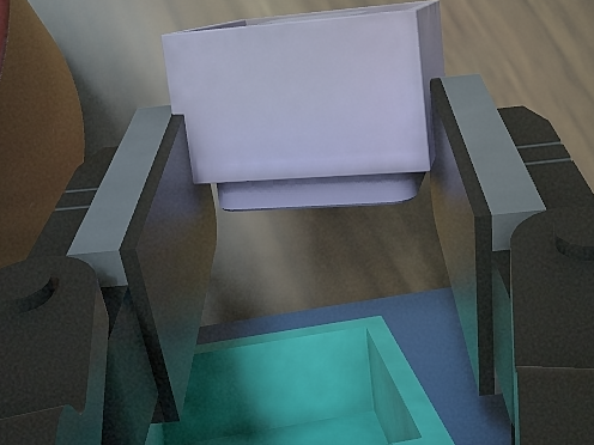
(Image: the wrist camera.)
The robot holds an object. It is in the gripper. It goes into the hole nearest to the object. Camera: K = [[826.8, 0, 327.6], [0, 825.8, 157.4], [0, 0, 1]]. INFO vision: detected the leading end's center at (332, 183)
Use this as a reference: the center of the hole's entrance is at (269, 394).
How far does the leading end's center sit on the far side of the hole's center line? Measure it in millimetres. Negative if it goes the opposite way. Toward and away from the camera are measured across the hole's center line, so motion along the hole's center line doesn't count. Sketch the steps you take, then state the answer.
Leading end at (332, 183), hole at (269, 394)
Gap along the axis ≈ 24.0 mm
Pushed straight in, it lands at (348, 338)
Its miss has a component of 46.0 px farther from the camera
Scale that way ≈ 3.23 px/mm
Offset = 46.0 / 3.23 = 14.2 mm
So: 14.2
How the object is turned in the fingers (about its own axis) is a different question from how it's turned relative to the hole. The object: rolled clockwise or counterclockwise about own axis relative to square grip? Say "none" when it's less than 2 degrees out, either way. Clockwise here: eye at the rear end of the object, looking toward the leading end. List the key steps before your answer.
Across its leading end, its midline runs from (243, 187) to (425, 178)
Square in the fingers, that would run from (239, 192) to (425, 173)
So it's rolled about 11° clockwise
So: clockwise
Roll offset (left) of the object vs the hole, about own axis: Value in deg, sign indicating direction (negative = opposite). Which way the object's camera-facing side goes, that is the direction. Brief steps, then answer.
Across its leading end, its midline runs from (243, 187) to (425, 178)
Matched to the hole, that would run from (239, 196) to (422, 170)
So it's rolled about 21° left
So: 21
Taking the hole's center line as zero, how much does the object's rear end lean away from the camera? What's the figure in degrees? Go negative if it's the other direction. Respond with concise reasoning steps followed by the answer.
If it were straight, the object would be seen about 76° from end-on
It's seen about 77° from end-on
Its rear end leans 77 - 76 = 1° farther from the camera, so its leading end points closer to the camera
So: 1
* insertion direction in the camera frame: [0.10, 0.97, 0.21]
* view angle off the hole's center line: 62 degrees
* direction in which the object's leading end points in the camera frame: [0.11, 0.97, 0.20]
